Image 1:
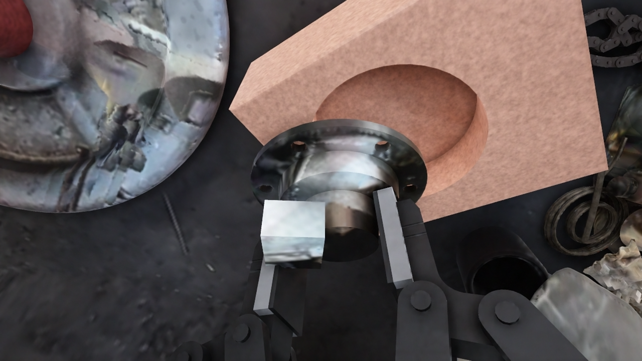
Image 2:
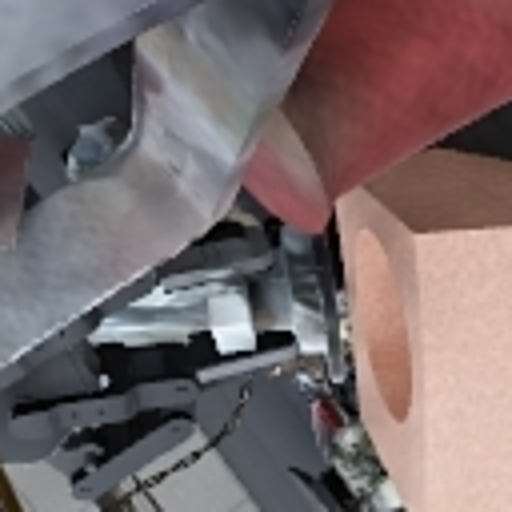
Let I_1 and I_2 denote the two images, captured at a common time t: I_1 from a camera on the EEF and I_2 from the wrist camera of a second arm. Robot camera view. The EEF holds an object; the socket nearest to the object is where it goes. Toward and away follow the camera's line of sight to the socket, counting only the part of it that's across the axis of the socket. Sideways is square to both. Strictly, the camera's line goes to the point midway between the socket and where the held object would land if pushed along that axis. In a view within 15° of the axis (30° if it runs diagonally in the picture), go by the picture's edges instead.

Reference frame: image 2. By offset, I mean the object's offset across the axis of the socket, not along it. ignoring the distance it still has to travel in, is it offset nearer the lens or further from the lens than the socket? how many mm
nearer the lens, 16.6 mm

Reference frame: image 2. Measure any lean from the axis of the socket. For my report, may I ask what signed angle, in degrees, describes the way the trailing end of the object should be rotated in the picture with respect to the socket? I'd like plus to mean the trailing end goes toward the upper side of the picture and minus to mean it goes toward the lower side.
-3.1°

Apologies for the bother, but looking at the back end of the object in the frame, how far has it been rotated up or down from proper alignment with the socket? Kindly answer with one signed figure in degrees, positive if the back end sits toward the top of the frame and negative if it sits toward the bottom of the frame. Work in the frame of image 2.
+3.1°

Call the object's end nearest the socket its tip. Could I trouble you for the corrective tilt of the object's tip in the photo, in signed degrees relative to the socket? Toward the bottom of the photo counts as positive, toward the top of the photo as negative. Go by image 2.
-3.1°

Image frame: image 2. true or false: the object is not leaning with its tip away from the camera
true

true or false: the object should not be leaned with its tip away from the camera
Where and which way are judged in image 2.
false

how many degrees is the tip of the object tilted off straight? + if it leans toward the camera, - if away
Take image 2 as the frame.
+8.4°

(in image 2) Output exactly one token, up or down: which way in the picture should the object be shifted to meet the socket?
down

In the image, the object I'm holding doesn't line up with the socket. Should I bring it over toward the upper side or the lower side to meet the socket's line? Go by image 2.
lower

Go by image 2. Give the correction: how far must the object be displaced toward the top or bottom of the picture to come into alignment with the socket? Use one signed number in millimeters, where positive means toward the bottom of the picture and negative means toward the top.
+17.4 mm
